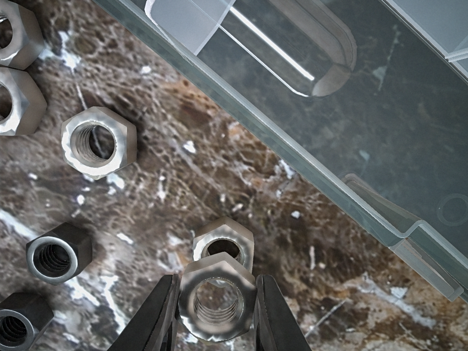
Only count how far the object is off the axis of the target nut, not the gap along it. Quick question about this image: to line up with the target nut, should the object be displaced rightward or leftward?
It should be displaced rightward.

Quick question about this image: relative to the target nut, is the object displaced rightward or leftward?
It's displaced leftward.

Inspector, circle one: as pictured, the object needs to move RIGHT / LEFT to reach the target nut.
Right

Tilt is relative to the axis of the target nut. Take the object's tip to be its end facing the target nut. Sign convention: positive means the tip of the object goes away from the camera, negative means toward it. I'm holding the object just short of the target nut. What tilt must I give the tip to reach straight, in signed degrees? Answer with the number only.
-10

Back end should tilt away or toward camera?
away

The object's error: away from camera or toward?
Away from the camera.

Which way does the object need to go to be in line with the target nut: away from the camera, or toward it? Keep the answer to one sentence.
It needs to go toward the camera.
